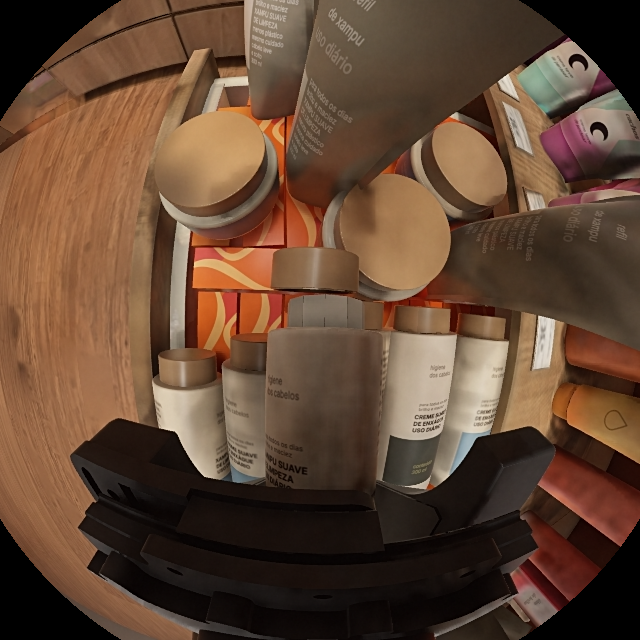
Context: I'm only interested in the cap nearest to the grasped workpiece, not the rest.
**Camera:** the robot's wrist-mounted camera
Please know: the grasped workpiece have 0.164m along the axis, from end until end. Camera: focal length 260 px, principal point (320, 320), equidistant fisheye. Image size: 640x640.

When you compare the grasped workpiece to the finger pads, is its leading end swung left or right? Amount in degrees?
0 degrees
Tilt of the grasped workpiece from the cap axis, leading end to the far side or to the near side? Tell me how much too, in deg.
13 degrees to the far side
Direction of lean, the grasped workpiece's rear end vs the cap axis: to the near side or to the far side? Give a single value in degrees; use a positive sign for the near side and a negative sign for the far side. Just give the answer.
13
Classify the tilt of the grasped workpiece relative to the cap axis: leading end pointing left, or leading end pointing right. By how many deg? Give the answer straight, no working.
1 degree left
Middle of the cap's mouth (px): (314, 291)
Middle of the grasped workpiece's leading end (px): (326, 304)
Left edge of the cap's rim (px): (275, 289)
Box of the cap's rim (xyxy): [275, 288, 354, 293]
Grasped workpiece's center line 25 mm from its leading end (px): (324, 352)
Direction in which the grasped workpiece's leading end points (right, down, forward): [0.03, -0.99, 0.16]
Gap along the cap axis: 6.3 mm
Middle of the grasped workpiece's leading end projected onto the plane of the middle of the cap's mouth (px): (326, 292)
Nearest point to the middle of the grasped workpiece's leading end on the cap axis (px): (313, 303)
